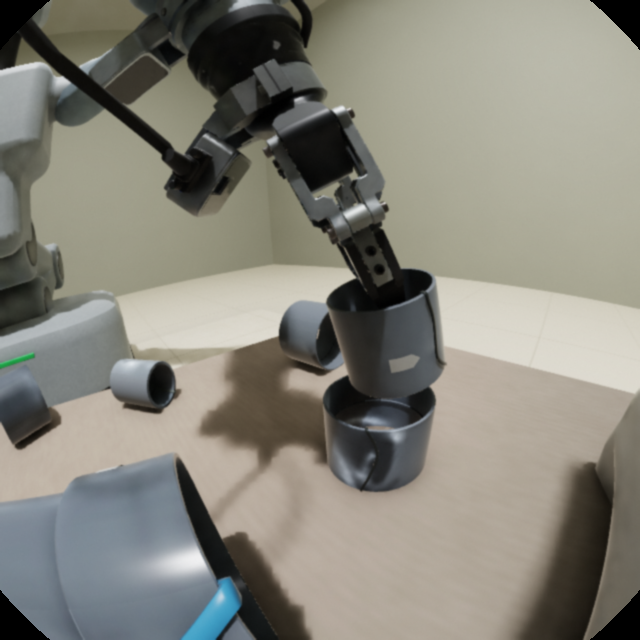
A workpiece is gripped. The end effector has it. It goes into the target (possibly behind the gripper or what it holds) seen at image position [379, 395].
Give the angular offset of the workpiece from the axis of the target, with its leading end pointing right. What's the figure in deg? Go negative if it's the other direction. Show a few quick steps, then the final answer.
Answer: Leading end at [397, 366]
30 mm back along its center line: [390, 330]
If it were straight, that would be at [399, 326]
The difference has a component of 8.6 px left
At about 1.48 px/mm, that's 8.6 / 1.48 = 5.8 mm
Its back end leans asin(5.8 / 30) = 11° that way, so its leading end points right
So: 11

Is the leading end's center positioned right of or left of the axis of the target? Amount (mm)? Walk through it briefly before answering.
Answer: Leading end at [397, 366], target at [379, 395]
Gap along the axis ≈ 30.4 mm
Pushed straight in, it lands at [395, 402]
Its miss has a component of 16.4 px right
Scale that way ≈ 1.29 px/mm
Offset = 16.4 / 1.29 = 12.7 mm
So: Right, 12.7 mm

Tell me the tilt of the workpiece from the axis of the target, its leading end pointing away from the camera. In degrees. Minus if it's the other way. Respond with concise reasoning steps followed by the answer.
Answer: Leading end at [397, 366]
30 mm back along its center line: [390, 330]
If it were straight, that would be at [399, 326]
The difference has a component of 2.3 px toward the camera
At about 0.5 px/mm, that's 2.3 / 0.5 = 4.6 mm
Its back end leans asin(4.6 / 30) = 9° that way, so its leading end points away from the camera
So: 9

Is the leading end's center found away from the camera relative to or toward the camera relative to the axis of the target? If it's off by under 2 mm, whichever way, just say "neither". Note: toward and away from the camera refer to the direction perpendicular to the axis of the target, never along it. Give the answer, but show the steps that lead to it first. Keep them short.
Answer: Leading end at [397, 366], target at [379, 395]
Gap along the axis ≈ 30.4 mm
Pushed straight in, it lands at [395, 402]
Its miss has a component of 6.2 px toward the camera
Scale that way ≈ 0.7 px/mm
Offset = 6.2 / 0.7 = 8.9 mm
So: Toward

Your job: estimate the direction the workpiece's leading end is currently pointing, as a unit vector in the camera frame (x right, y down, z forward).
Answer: [0.29, 0.88, 0.38]
